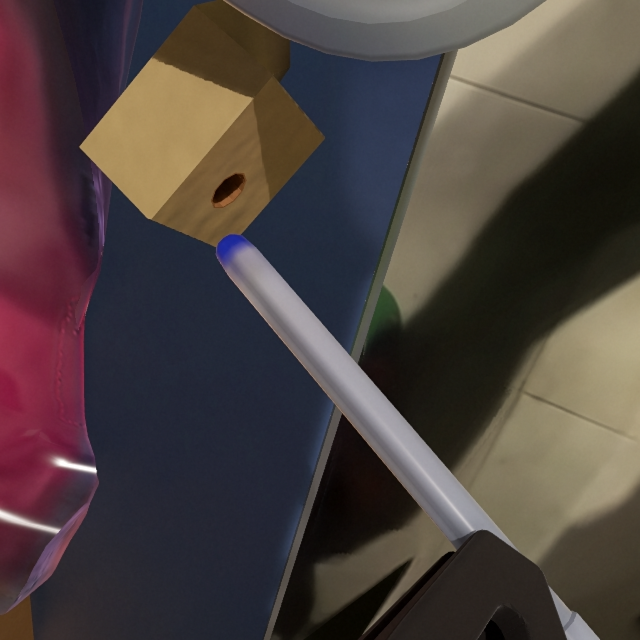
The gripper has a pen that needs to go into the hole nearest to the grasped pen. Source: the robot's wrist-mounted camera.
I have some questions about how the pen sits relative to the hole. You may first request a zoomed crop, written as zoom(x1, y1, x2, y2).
zoom(110, 100, 370, 360)
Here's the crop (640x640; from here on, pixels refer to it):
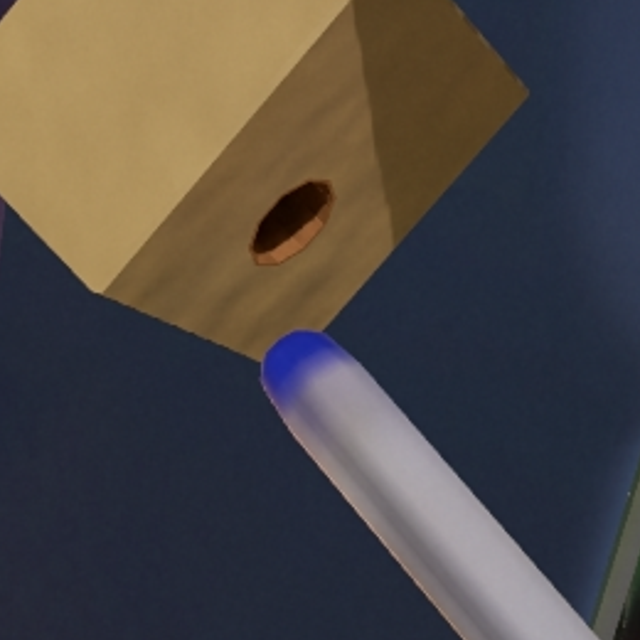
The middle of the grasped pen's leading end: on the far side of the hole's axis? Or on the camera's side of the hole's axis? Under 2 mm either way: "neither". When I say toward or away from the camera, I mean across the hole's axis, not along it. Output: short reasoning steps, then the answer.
Leading end at (285, 351), hole at (292, 223)
Gap along the axis ≈ 9.0 mm
Pushed straight in, it lands at (224, 289)
Its miss has a component of 2.6 px towards the camera
Scale that way ≈ 5.27 px/mm
Offset = 2.6 / 5.27 = 0.5 mm
Final answer: neither
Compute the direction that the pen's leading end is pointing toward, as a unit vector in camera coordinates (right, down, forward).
[-0.63, -0.73, 0.27]
